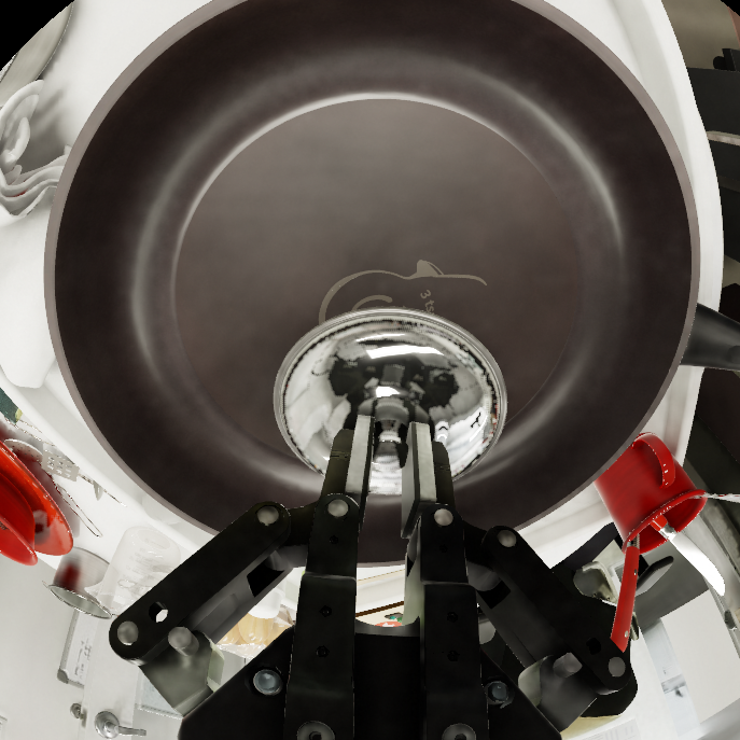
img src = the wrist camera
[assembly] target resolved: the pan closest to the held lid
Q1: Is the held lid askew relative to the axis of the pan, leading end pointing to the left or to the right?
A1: right
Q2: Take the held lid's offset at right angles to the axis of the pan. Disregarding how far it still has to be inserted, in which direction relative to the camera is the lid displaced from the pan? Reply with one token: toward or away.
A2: away
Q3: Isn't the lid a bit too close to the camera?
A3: No
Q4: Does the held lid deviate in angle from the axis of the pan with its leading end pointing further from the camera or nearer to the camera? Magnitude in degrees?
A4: 2° further
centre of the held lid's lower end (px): [389, 416]
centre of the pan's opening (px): [396, 378]
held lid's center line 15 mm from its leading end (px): [388, 442]
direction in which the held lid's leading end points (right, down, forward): [0.02, -0.62, 0.78]
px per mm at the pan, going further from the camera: 2.1
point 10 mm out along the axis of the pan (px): [399, 393]
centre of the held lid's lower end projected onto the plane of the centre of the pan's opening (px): [387, 406]
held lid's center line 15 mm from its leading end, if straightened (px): [393, 442]
